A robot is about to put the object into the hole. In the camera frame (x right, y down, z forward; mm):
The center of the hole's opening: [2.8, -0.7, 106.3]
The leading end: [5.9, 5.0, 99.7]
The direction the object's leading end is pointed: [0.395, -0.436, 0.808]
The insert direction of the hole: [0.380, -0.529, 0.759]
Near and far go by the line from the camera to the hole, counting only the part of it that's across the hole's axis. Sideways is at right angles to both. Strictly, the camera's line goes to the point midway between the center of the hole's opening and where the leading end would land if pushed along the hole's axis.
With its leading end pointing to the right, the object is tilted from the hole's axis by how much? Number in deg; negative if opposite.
+3
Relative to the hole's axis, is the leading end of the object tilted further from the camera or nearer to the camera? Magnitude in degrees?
Further, 5°
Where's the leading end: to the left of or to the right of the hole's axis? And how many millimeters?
Right, 6 mm
